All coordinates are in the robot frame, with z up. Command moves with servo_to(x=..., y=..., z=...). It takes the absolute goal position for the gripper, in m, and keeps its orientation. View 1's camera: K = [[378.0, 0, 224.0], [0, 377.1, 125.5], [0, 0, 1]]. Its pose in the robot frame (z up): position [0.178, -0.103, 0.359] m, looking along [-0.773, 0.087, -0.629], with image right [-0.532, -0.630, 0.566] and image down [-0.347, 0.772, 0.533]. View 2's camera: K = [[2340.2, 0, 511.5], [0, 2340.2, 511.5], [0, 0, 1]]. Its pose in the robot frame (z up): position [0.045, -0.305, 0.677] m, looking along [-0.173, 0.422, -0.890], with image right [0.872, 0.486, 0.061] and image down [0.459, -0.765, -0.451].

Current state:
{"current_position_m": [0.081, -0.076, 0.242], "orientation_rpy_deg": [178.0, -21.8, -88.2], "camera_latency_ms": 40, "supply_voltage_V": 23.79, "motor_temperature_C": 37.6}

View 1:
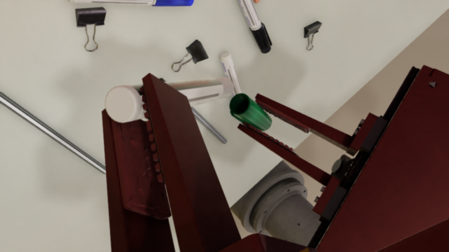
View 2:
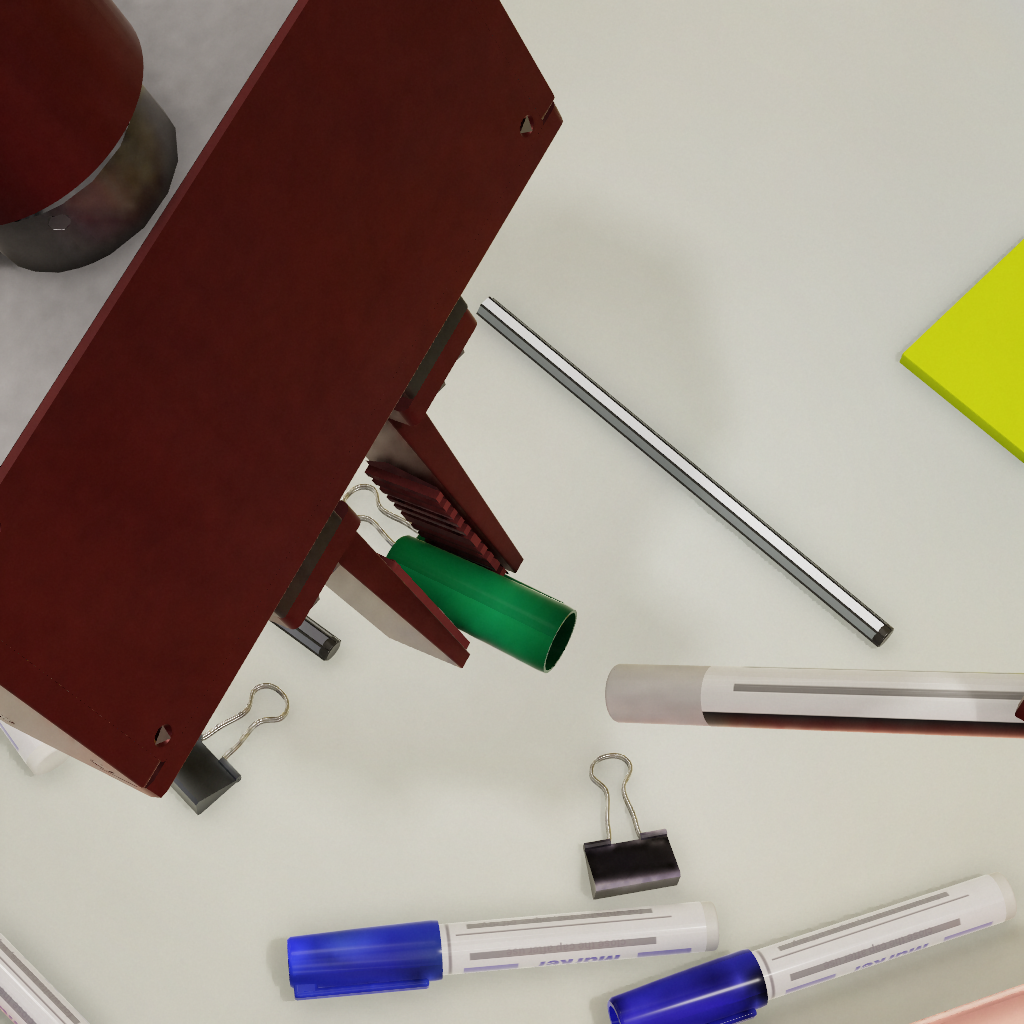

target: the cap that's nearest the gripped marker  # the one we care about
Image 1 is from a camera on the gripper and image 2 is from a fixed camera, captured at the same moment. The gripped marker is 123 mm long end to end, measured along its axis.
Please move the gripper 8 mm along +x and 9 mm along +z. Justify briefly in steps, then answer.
Now at [0.081, -0.076, 0.242]
Move by [0.008, 0.000, 0.009]
x: 0.081 + 0.008 = 0.089
y: -0.076 + 0.000 = -0.076
z: 0.242 + 0.009 = 0.251
Answer: servo_to(x=0.089, y=-0.076, z=0.251)
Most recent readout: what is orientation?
[178.0, -21.8, -88.2]
